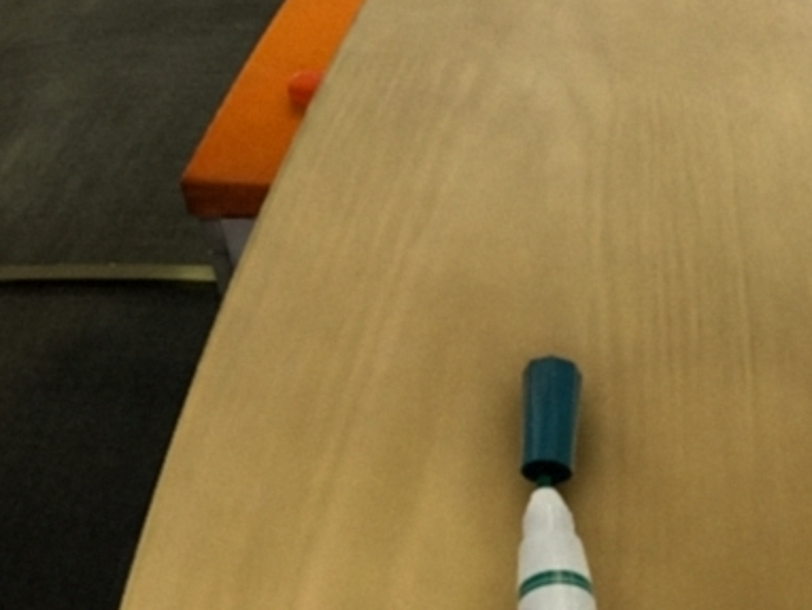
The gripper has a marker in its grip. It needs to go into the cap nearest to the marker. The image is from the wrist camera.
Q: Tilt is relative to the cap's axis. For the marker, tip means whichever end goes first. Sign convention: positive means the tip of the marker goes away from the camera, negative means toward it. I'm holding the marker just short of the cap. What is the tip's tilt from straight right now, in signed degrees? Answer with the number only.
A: 14
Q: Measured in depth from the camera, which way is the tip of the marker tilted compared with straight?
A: Away from the camera
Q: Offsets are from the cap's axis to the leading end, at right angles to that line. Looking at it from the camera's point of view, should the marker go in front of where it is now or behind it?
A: behind
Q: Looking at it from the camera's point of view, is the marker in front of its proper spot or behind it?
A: front
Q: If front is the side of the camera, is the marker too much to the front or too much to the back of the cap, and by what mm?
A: Too much to the front, 10 mm.
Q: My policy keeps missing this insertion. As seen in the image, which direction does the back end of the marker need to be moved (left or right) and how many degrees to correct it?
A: Left, 7 degrees
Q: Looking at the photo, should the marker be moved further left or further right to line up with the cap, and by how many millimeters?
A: Further right, 1 mm
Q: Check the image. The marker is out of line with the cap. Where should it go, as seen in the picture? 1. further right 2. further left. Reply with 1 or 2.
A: 1
